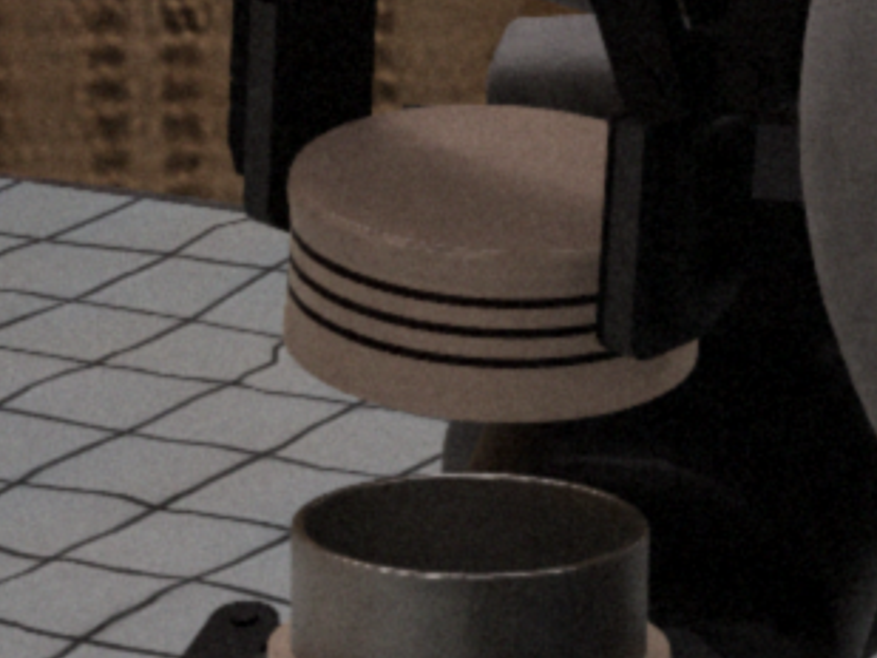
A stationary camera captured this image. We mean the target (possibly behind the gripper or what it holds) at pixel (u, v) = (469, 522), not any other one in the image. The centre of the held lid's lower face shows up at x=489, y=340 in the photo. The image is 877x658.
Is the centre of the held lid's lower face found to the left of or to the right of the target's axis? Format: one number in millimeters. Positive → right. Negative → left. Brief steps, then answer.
Bottom at x=489, y=340, target at x=469, y=522
Gap along the axis ≈ 30.3 mm
Pushed straight on, it lands at x=488, y=531
Its miss has a component of 18.7 px right
Scale that way ≈ 6.52 px/mm
Offset = 18.7 / 6.52 = 2.9 mm
Answer: 2.9
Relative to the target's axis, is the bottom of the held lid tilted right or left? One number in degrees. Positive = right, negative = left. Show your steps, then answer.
Bottom at x=489, y=340
20 mm back along its center line: x=496, y=218
If it were straight, that would be at x=490, y=213
The difference has a component of 5.3 px right
At about 6.62 px/mm, that's 5.3 / 6.62 = 0.8 mm
Its back end leans asin(0.8 / 20) = 2° that way, so its bottom points left
Answer: -2
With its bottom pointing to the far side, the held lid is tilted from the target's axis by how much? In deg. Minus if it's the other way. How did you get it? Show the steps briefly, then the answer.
If it were straight, the held lid would be seen about 74° from end-on
It's seen about 68° from end-on
Its back end leans 74 - 68 = 6° to the near side, so its bottom points to the far side
Answer: 6
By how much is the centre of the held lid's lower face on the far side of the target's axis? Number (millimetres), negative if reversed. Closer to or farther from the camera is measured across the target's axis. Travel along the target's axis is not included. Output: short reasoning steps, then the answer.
Bottom at x=489, y=340, target at x=469, y=522
Gap along the axis ≈ 30.3 mm
Pushed straight on, it lands at x=488, y=531
Its miss has a component of 9.3 px to the near side
Scale that way ≈ 1.91 px/mm
Offset = 9.3 / 1.91 = 4.9 mm
Answer: -4.9
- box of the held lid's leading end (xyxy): [282, 263, 697, 422]
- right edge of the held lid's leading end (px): x=697, y=350
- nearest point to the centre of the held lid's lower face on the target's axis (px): x=471, y=332
